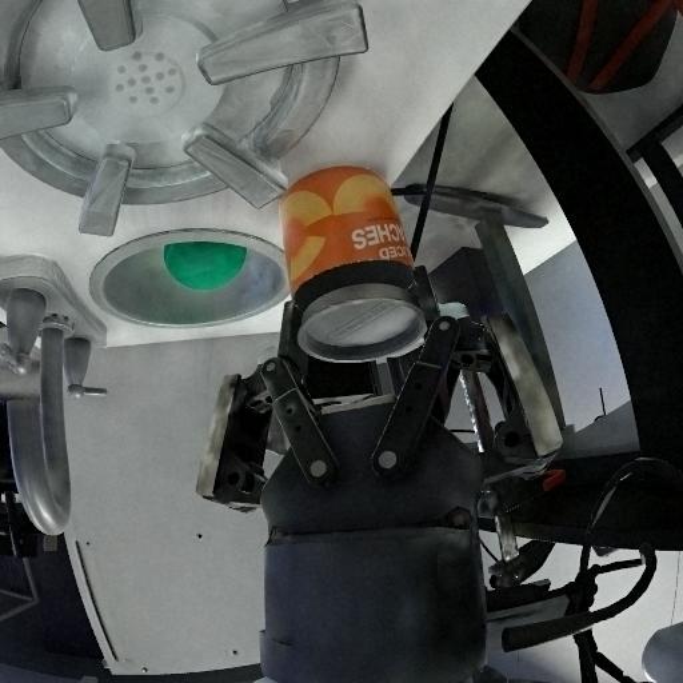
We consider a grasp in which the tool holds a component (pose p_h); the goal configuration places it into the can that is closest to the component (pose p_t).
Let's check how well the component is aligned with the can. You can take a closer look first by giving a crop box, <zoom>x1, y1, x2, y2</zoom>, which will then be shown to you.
<zoom>260, 210, 480, 430</zoom>
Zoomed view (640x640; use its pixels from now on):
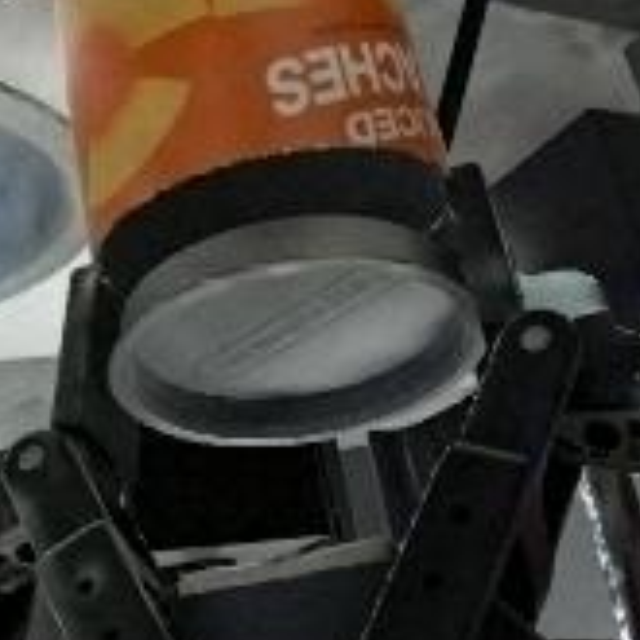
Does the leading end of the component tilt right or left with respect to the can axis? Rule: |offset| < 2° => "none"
Right
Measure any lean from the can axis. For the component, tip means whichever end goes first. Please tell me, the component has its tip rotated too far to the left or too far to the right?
Too far to the right.
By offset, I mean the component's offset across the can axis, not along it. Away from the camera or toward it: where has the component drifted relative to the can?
Away from it
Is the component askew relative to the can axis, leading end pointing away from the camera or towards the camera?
Away
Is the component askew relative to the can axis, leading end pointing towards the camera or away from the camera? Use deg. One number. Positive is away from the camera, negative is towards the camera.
+13.0
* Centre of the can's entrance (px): [276, 234]
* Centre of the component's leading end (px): [293, 319]
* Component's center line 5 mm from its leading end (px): [297, 343]
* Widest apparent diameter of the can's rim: 355 px
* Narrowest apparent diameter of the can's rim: 137 px
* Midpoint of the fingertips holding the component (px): [286, 229]
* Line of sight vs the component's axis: 60.0°
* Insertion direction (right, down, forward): [-0.19, -0.95, 0.24]
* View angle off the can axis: 68.1°
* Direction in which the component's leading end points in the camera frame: [-0.11, -0.89, 0.45]
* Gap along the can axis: 0.0138 m
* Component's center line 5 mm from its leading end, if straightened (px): [299, 346]
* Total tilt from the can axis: 13.3°
